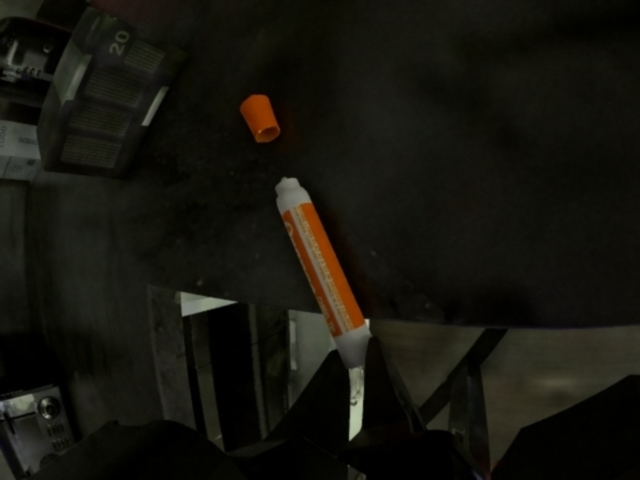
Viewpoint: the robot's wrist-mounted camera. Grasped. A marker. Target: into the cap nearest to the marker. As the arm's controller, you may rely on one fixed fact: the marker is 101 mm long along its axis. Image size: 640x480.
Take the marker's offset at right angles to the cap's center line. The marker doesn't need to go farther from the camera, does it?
Yes, it does.
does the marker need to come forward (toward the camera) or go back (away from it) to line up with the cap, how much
back, 2 mm
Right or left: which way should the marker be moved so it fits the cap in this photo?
right
